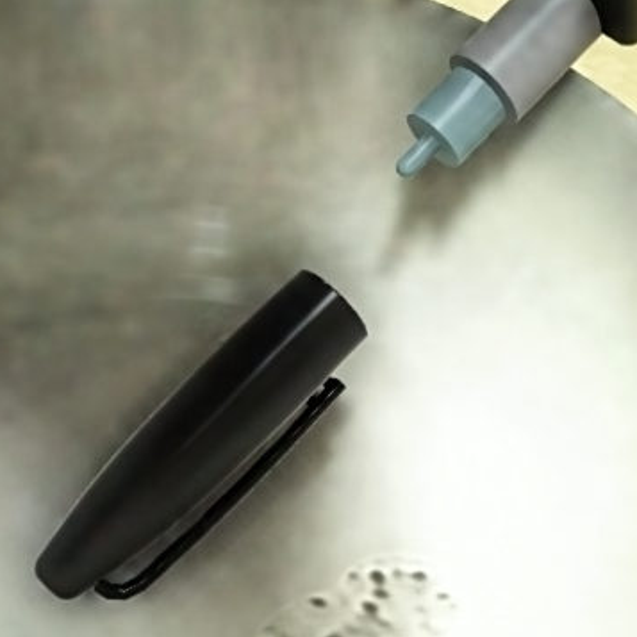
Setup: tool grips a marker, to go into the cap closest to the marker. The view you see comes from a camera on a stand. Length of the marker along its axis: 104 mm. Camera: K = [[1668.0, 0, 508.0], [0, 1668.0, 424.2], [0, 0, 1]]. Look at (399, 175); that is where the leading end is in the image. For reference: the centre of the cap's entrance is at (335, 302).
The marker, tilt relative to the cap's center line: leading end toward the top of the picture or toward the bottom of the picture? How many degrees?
1° down

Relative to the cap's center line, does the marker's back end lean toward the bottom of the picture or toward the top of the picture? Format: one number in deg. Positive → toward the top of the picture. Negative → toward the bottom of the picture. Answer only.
1
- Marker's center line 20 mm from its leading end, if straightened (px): (500, 75)
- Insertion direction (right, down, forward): [-0.67, 0.71, -0.22]
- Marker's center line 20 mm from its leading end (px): (499, 73)
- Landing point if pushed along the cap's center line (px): (301, 271)
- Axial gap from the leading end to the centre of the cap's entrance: 18.5 mm
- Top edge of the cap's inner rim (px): (305, 272)
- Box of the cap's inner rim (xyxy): [305, 272, 365, 332]
